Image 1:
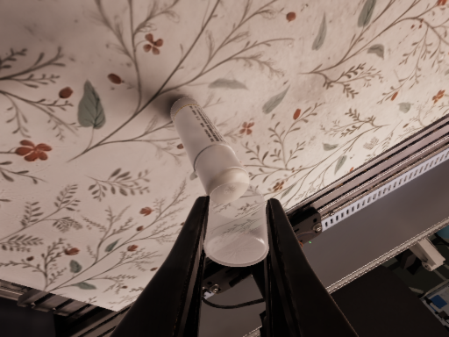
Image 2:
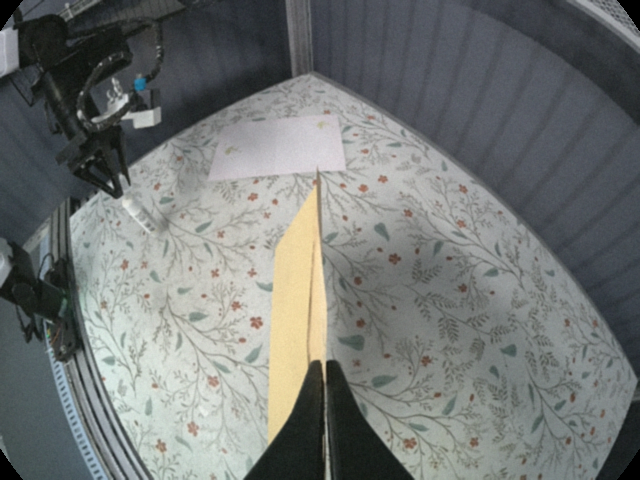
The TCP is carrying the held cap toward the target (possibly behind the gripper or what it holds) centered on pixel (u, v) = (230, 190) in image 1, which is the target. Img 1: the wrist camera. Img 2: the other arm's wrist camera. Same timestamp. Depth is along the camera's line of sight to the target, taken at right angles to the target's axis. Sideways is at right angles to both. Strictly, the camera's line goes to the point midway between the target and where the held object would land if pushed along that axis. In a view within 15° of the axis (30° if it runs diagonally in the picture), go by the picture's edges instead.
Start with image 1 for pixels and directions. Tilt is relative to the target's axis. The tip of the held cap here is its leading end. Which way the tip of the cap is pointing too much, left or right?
It points too much to the right.
